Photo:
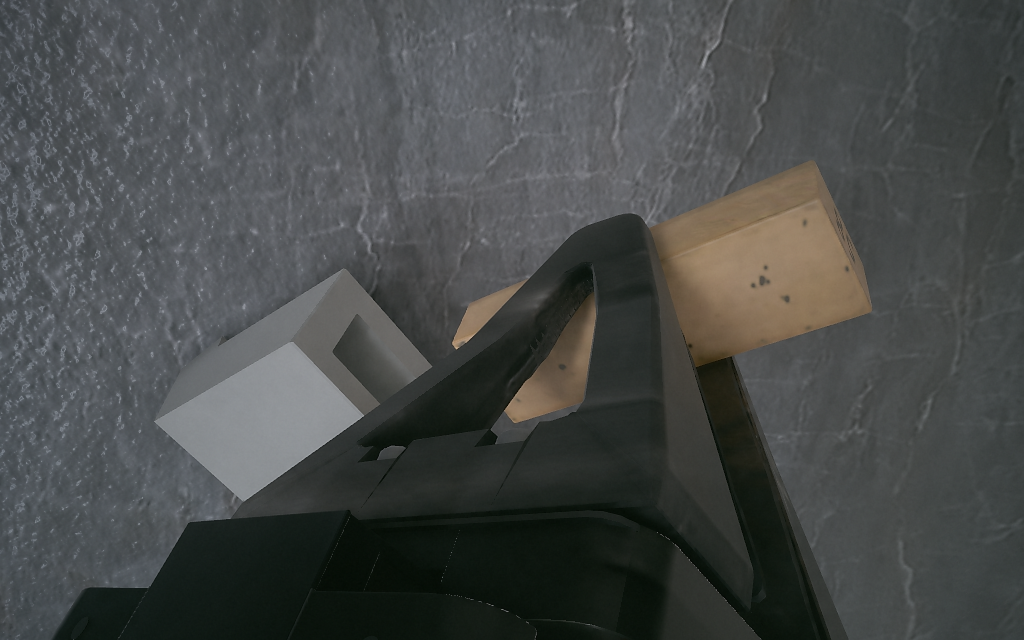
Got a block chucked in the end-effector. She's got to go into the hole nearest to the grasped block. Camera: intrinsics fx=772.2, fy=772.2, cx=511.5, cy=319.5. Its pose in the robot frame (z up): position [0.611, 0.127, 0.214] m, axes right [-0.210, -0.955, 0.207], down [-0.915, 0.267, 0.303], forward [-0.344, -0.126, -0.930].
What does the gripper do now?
Swing the block's tail end 4.5° up in the image, pivoting on its leading end. Move the block 9.3 mm up in the image and 3.5 mm toward the camera. Then push it straight in.
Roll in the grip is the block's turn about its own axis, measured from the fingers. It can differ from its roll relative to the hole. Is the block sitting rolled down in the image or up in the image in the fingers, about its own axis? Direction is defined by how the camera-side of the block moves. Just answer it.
Up
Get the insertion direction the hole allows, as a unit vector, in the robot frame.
[-0.36, 0.80, -0.49]
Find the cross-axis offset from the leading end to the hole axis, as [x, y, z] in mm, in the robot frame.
[9.2, 3.7, -0.7]
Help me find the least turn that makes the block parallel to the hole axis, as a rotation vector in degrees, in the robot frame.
[2, 3, 3]
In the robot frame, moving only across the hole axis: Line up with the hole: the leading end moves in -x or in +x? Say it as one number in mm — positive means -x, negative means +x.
-9.2
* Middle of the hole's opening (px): (380, 371)
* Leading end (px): (491, 363)
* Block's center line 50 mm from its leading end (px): (705, 285)
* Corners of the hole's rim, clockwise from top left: (357, 312), (424, 387), (404, 430), (331, 352)
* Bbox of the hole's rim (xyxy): [331, 312, 424, 430]
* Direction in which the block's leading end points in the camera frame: [-0.81, 0.32, 0.49]
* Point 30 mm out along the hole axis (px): (481, 319)
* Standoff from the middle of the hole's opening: 25.3 mm
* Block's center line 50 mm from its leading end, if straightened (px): (698, 265)
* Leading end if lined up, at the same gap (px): (464, 328)
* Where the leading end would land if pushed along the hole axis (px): (407, 403)
